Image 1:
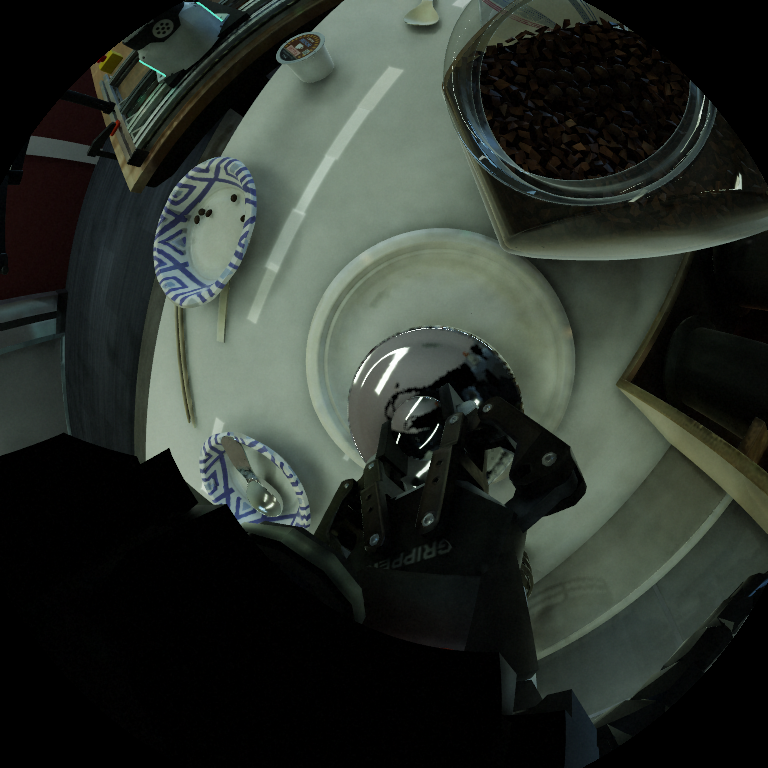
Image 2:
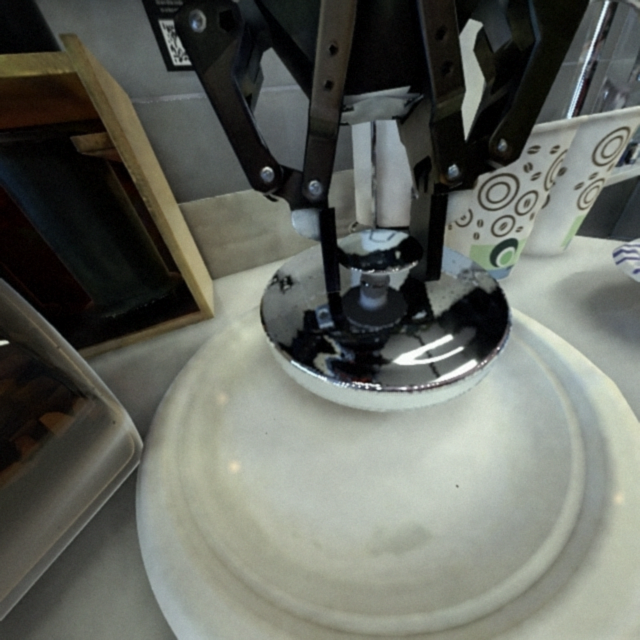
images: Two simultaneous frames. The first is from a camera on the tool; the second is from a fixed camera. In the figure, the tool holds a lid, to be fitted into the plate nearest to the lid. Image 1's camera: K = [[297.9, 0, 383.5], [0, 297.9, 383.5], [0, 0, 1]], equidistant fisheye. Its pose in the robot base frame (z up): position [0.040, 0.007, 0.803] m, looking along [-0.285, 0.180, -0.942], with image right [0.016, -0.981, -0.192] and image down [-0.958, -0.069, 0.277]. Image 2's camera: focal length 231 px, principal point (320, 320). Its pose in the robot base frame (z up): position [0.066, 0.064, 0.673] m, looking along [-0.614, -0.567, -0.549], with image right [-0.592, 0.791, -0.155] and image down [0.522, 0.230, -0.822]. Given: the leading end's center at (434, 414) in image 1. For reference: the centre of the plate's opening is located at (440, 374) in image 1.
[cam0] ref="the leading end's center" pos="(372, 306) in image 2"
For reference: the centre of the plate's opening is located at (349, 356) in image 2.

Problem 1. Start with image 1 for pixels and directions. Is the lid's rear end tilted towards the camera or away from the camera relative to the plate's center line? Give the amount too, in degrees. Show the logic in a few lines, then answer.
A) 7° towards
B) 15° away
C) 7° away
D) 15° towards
Leading end at (434, 414)
30 mm back along its center line: (425, 426)
If it were straight, that would be at (432, 431)
The difference has a component of 4.8 px towards the camera
At about 1.41 px/mm, that's 4.8 / 1.41 = 3.4 mm
Its rear end leans asin(3.4 / 30) = 7° that way, so its leading end points away from the camera
So: A
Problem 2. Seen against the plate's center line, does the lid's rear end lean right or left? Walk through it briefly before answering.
Leading end at (434, 414)
30 mm back along its center line: (425, 426)
If it were straight, that would be at (432, 431)
The difference has a component of 7.3 px left
At about 1.55 px/mm, that's 7.3 / 1.55 = 4.7 mm
Its rear end leans asin(4.7 / 30) = 9° that way, so its leading end points right
So: left
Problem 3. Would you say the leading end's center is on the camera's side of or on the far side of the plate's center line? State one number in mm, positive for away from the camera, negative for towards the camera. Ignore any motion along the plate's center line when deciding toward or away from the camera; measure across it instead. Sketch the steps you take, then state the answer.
Image 1: leading end at (434, 414), plate at (440, 374)
Image 2: leading end at (372, 306), plate at (349, 356)
Let g be the gap along the axis, d the offset away from image 1's camera, and s the offset to the right in image 1
s ≈ -2.7 mm
In image 1 it looks 29.9 mm out along the axis: 0.25 g + 0.97 d + 0.02 s = 29.9
In image 2 it looks 28.2 mm out along the axis: 0.73 g + 0.56 d + 0.39 s = 28.2
Solving: g = 20.4 mm, d = 25.6 mm
So: 25.6
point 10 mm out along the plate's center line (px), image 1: (440, 377)
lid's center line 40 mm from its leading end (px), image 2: (377, 244)
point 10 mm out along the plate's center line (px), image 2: (348, 343)
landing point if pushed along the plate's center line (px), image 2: (373, 332)
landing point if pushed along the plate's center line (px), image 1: (435, 405)
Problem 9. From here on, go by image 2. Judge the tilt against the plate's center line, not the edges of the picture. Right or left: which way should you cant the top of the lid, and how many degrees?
Left, 4 degrees
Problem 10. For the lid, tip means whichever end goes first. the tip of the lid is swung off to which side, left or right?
left
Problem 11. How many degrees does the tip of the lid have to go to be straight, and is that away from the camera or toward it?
10°, toward the camera
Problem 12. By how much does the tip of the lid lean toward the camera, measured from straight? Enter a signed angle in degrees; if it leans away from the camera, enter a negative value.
-10°
